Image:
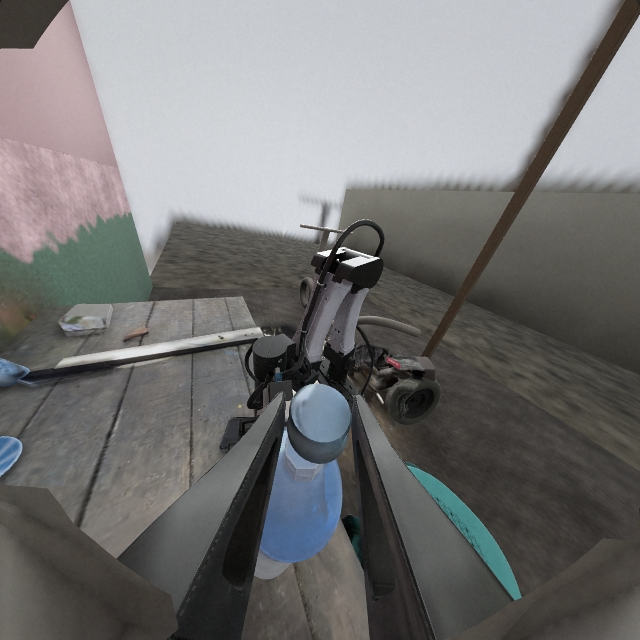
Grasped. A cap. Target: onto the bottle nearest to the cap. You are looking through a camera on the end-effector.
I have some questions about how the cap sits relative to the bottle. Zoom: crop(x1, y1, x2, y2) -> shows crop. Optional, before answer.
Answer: crop(230, 370, 370, 510)
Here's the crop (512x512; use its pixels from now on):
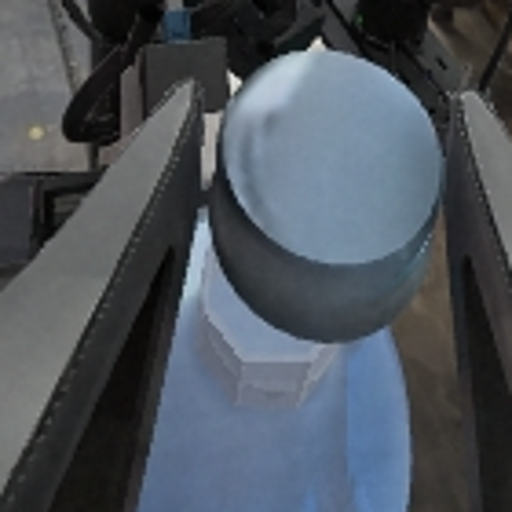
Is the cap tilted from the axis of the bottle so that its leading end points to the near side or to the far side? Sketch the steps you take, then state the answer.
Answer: If it were straight, the cap would be seen about 31° from end-on
It's seen about 24° from end-on
Its upper end leans 31 - 24 = 7° to the near side, so its leading end points to the far side
Answer: far side
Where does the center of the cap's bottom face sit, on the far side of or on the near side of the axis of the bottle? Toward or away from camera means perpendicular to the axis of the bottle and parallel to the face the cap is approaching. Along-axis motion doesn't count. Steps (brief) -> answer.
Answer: Leading end at (320, 210), bottle at (280, 274)
Gap along the axis ≈ 29.7 mm
Pushed straight on, it lands at (292, 308)
Its miss has a component of 27.5 px to the near side
Scale that way ≈ 6.18 px/mm
Offset = 27.5 / 6.18 = 4.4 mm
Answer: near side
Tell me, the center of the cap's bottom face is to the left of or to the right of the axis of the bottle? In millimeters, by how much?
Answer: 3.7 mm right
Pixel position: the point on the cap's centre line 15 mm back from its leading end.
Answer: (335, 162)
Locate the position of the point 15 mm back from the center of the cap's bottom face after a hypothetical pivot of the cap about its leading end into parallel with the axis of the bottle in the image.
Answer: (338, 149)
